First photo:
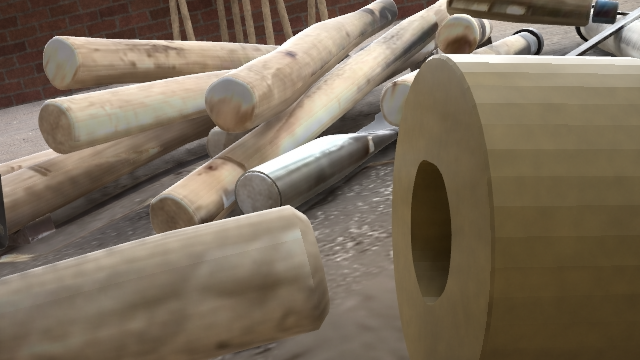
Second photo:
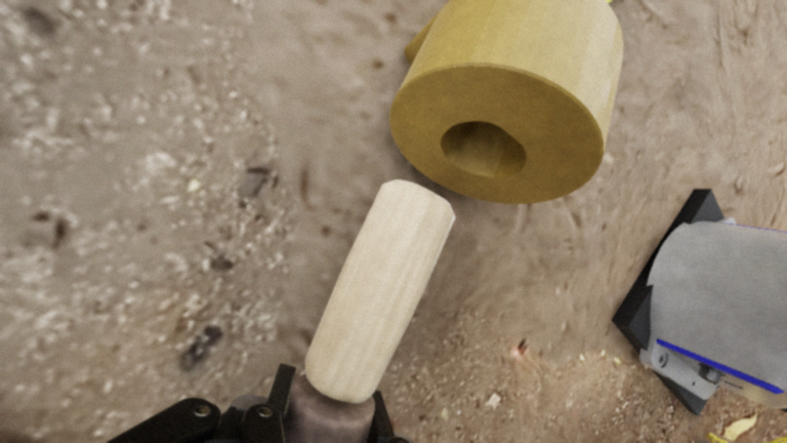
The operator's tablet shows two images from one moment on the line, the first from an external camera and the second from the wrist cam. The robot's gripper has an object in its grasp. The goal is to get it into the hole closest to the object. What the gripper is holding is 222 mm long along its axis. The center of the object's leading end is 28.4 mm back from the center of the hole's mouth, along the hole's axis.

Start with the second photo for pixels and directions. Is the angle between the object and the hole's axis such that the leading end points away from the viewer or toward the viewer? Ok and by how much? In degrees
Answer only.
14 deg toward

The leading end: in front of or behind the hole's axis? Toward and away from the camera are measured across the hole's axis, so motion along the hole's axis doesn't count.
behind
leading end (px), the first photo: [318, 261]
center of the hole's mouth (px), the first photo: [428, 230]
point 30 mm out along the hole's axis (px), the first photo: [319, 231]
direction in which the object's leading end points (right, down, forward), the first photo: [0.96, -0.23, 0.18]
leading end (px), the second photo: [419, 191]
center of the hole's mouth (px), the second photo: [481, 152]
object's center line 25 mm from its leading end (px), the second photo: [399, 241]
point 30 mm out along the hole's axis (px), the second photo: [461, 206]
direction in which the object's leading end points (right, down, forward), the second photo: [0.37, -0.93, 0.07]
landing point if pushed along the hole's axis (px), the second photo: [439, 143]
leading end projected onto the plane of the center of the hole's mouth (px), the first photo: [412, 260]

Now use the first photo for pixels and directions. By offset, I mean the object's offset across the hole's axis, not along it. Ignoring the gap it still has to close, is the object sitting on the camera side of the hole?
No

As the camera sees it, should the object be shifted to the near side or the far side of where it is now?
the near side
